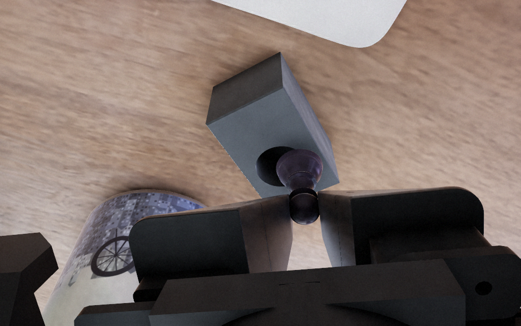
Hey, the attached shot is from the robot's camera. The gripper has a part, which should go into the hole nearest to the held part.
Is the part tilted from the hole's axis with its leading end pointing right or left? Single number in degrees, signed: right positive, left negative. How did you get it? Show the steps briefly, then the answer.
Leading end at [299, 167]
30 mm back along its center line: [305, 216]
If it were straight, that would be at [304, 217]
The difference has a component of 0.7 px right
At about 2.69 px/mm, that's 0.7 / 2.69 = 0.3 mm
Its back end leans asin(0.3 / 30) = 1° that way, so its leading end points left
Final answer: -1

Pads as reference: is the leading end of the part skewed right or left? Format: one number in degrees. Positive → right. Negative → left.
-2

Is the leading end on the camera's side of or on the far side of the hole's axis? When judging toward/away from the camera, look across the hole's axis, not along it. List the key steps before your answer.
Leading end at [299, 167], hole at [281, 167]
Gap along the axis ≈ 7.1 mm
Pushed straight in, it lands at [298, 157]
Its miss has a component of 8.3 px towards the camera
Scale that way ≈ 1.76 px/mm
Offset = 8.3 / 1.76 = 4.7 mm
Final answer: Camera's side

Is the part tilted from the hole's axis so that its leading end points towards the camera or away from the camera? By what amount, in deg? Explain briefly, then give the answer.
If it were straight, the part would be seen about 39° from end-on
It's seen about 38° from end-on
Its back end leans 39 - 38 = 1° towards the camera, so its leading end points away from the camera
Final answer: 1° away

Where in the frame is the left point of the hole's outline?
[255, 169]

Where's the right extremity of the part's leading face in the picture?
[322, 165]

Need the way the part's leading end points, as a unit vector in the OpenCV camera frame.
[0.00, -0.61, 0.80]

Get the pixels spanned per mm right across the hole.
2.2
